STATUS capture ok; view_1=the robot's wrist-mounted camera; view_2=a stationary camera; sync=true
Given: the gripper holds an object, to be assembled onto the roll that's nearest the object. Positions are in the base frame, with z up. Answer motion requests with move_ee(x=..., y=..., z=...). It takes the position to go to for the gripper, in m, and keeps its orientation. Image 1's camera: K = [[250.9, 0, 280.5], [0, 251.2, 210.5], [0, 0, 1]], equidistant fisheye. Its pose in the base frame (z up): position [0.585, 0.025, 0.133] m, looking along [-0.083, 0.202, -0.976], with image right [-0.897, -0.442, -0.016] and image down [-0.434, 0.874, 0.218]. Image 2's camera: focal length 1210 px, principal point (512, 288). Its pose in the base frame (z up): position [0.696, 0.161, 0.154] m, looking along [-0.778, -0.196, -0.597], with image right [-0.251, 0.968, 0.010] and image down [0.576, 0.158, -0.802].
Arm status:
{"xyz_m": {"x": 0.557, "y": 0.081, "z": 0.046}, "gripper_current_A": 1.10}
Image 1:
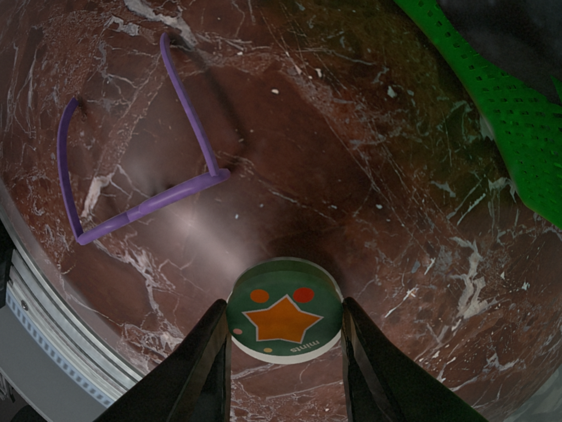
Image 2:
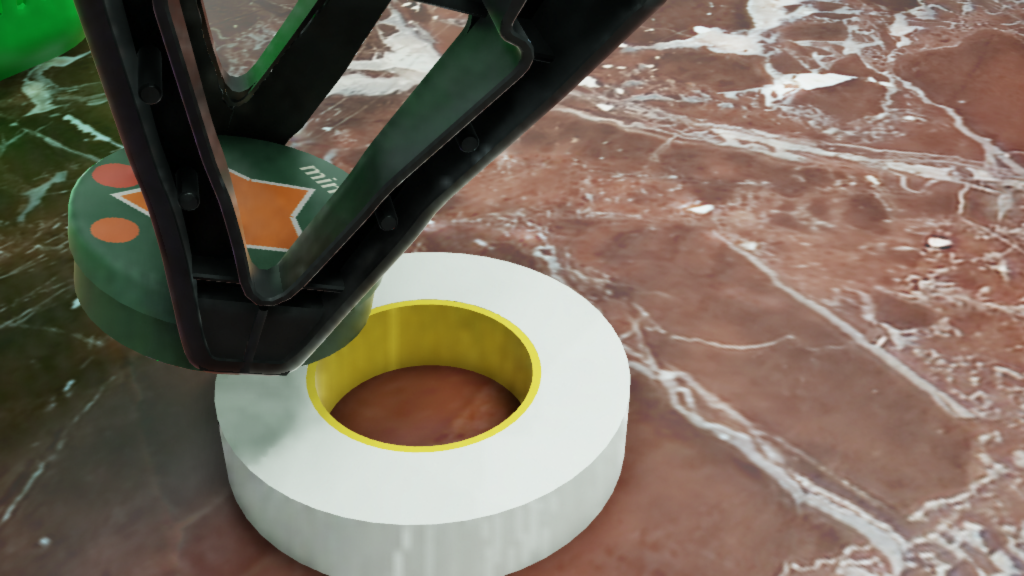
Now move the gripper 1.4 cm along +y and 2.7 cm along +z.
move_ee(x=0.557, y=0.095, z=0.073)
